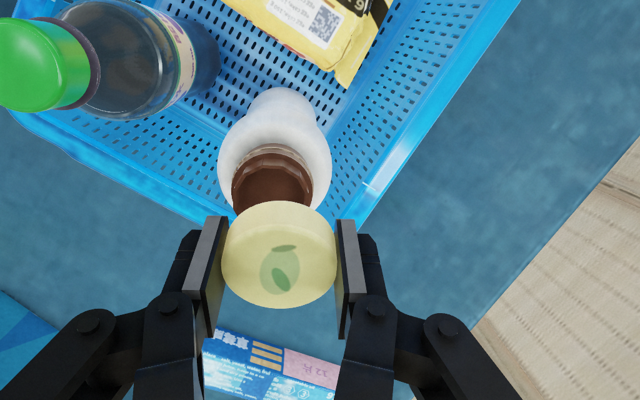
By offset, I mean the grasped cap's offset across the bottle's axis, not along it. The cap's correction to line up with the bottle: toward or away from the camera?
Toward
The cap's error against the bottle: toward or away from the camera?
Away
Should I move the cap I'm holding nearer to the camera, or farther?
I should move it nearer.
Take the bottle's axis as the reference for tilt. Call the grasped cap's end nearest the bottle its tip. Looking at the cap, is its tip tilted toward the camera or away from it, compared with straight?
toward
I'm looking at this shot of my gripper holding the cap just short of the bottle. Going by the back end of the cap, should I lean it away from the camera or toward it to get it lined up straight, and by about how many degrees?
Toward the camera, 16°
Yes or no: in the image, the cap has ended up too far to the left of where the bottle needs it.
No
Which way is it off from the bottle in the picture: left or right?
Right
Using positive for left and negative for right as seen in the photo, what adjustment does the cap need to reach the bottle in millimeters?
+6 mm
